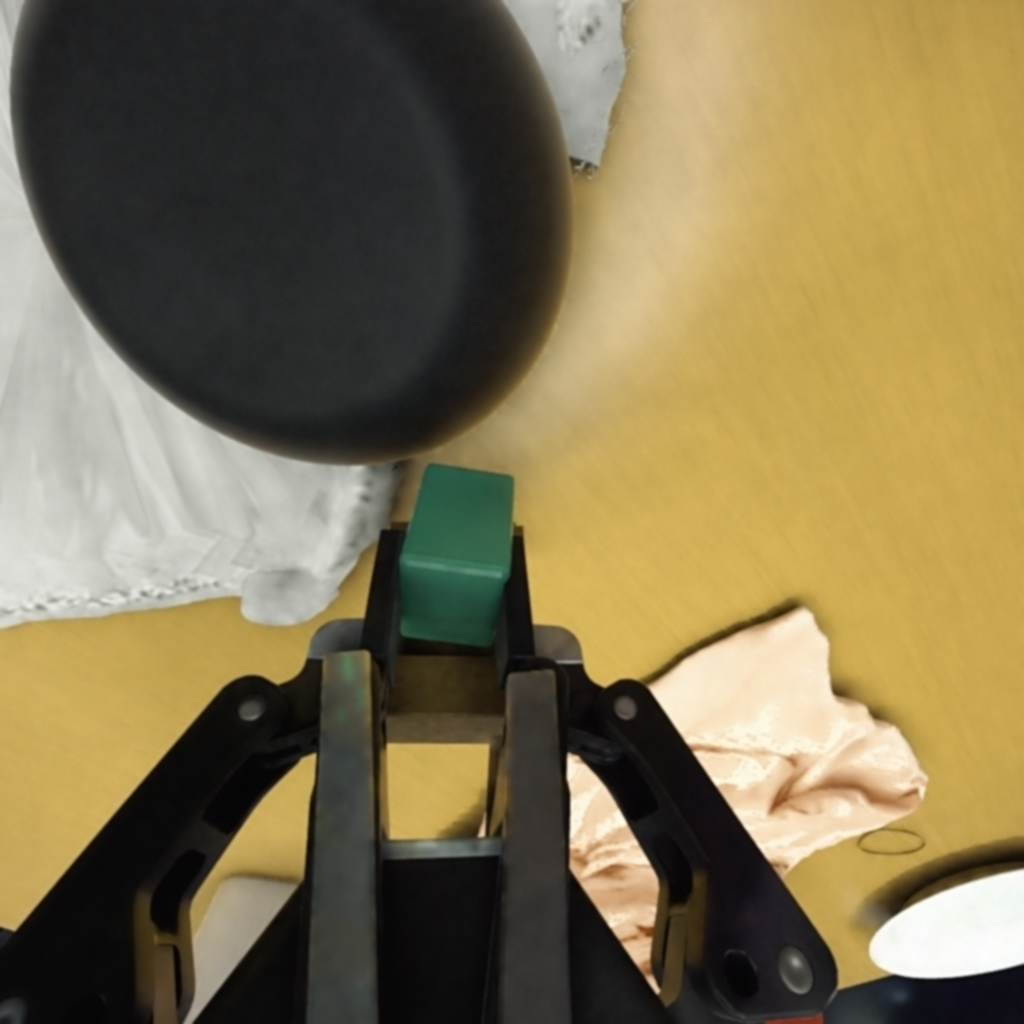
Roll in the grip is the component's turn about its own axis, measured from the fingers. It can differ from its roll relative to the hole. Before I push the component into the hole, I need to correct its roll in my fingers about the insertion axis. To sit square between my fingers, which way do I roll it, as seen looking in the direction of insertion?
Counterclockwise
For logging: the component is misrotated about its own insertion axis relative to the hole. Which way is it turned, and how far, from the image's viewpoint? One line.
clockwise 4 degrees
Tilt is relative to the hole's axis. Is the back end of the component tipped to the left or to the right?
right
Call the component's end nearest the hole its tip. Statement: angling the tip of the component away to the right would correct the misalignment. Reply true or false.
true
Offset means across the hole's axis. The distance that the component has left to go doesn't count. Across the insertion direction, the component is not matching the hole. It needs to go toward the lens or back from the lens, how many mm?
Back from the lens, 1.9 mm.
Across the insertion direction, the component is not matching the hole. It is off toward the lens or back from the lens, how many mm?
Toward the lens, 1.9 mm.
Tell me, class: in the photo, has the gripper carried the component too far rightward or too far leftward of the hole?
It has carried it too far rightward.
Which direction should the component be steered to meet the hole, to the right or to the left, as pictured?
It should be steered to the left.
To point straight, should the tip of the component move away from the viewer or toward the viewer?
away
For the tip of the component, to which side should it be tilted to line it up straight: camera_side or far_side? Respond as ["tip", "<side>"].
["tip", "far_side"]
